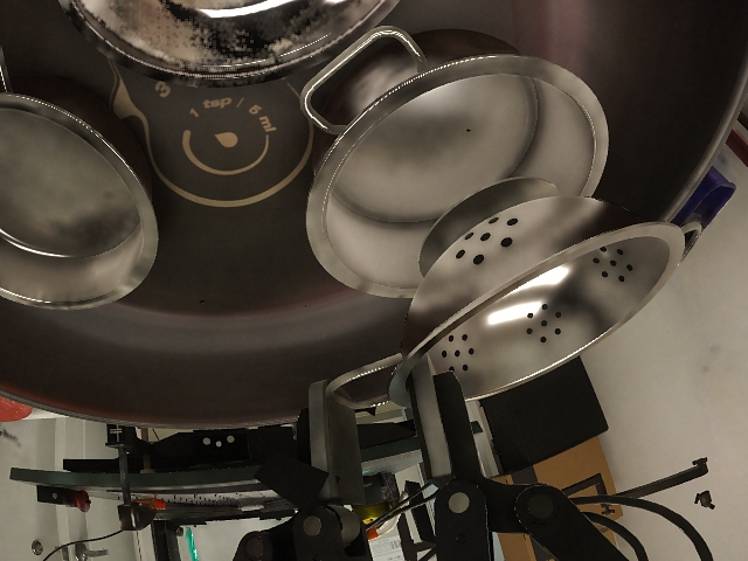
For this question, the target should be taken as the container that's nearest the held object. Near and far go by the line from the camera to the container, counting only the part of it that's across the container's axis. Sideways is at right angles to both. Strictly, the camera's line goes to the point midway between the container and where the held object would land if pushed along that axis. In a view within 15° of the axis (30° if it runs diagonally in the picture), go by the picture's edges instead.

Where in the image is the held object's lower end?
[494, 239]
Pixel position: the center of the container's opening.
[473, 208]
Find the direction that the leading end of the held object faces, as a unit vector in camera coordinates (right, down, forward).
[-0.26, -0.80, 0.55]
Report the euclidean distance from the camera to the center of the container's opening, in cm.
11.5 cm
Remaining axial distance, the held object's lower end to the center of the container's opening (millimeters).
1 mm
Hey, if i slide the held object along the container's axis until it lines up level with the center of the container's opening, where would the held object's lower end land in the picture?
[493, 236]
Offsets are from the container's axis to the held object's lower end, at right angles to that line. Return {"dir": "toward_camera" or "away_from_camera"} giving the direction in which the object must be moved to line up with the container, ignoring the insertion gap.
{"dir": "toward_camera"}
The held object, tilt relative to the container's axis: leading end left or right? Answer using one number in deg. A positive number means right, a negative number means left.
-2
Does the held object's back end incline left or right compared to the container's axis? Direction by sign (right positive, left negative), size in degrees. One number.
2
